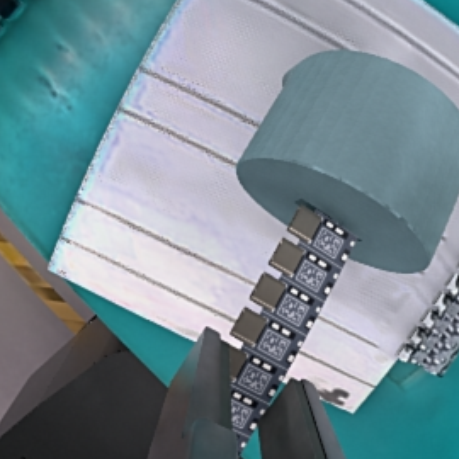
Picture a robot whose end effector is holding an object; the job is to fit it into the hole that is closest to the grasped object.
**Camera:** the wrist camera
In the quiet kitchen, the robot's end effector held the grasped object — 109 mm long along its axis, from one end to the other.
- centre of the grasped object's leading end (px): [331, 219]
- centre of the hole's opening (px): [329, 221]
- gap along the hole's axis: 2 mm
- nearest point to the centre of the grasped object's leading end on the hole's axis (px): [327, 225]
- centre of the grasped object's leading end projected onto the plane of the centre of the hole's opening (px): [333, 214]
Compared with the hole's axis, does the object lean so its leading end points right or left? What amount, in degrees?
0 degrees
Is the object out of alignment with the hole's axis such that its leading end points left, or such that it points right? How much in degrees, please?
0 degrees
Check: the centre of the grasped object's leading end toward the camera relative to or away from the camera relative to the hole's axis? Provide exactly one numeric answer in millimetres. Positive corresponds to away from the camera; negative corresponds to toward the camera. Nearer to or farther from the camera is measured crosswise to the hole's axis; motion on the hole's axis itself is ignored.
-7
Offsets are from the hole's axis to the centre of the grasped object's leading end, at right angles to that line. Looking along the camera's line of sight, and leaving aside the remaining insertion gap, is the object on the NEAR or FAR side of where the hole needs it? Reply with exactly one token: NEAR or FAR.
NEAR
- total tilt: 1 degree
